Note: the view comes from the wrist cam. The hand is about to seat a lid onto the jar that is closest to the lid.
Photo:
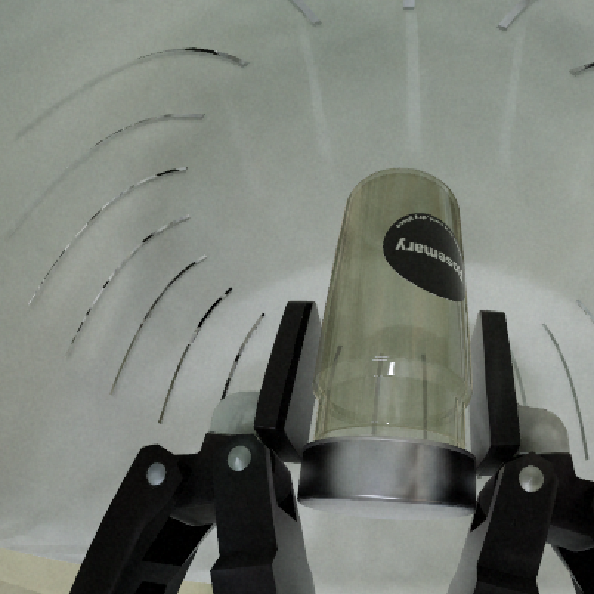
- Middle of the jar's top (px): [389, 449]
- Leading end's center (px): [389, 459]
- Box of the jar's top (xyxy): [313, 424, 466, 466]
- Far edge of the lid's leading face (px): [388, 476]
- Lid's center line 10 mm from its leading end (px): [387, 498]
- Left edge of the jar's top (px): [313, 443]
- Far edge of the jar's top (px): [388, 466]
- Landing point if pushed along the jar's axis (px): [389, 451]

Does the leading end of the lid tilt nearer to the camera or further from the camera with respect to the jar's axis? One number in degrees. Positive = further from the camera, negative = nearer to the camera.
-1

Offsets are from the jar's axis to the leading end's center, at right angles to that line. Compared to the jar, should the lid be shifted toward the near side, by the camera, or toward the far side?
Toward the near side, 2 mm.

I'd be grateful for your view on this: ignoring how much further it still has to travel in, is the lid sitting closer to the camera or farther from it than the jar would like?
farther

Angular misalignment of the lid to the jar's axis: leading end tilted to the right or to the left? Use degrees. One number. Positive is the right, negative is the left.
0
